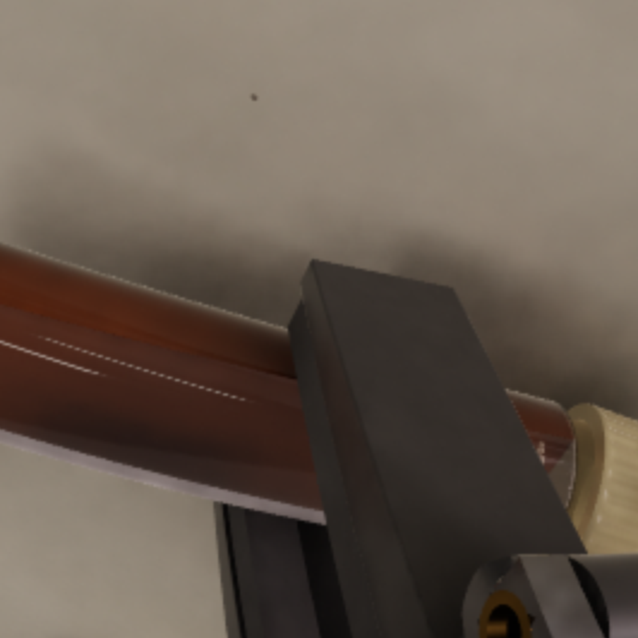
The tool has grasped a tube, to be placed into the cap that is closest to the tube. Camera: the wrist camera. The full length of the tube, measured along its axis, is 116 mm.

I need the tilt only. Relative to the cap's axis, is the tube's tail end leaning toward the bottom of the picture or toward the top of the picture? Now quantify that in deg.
5° down
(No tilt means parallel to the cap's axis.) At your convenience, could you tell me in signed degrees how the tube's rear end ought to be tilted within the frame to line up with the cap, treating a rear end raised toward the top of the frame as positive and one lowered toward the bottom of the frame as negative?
+5°
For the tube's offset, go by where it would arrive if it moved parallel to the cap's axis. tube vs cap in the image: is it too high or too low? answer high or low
high
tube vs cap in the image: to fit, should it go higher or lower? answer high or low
low
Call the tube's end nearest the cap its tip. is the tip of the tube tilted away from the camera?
yes
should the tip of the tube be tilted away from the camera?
no
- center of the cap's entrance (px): (554, 497)
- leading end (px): (531, 479)
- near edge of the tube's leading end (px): (575, 490)
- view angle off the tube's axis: 59°
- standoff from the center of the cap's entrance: 4.9 mm
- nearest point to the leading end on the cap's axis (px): (528, 489)
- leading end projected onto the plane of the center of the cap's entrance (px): (557, 487)
